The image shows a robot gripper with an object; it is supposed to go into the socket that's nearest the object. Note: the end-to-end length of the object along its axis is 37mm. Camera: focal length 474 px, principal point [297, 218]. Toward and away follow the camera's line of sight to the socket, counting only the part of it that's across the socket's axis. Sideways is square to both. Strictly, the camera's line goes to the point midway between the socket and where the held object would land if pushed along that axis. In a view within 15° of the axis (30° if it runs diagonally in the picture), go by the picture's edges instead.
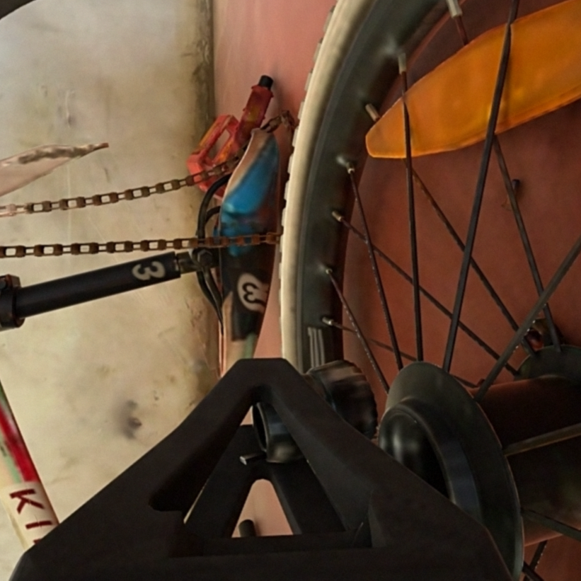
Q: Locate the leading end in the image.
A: [360, 398]
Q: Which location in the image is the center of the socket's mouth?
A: [409, 481]
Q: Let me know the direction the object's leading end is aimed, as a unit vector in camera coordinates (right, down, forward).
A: [0.93, -0.12, 0.36]
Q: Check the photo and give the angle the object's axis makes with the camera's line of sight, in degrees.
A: 66
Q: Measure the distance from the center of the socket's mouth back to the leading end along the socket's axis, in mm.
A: 6.5
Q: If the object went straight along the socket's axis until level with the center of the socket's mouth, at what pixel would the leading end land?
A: [379, 395]
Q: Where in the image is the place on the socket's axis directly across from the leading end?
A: [387, 485]
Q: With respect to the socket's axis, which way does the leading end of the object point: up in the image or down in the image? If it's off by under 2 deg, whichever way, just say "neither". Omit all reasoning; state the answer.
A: up
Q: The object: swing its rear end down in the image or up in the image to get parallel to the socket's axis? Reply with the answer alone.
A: up
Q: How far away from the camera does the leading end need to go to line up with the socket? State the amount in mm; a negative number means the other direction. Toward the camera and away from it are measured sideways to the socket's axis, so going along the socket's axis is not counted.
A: -5.7
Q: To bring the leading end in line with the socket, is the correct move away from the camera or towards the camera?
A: towards
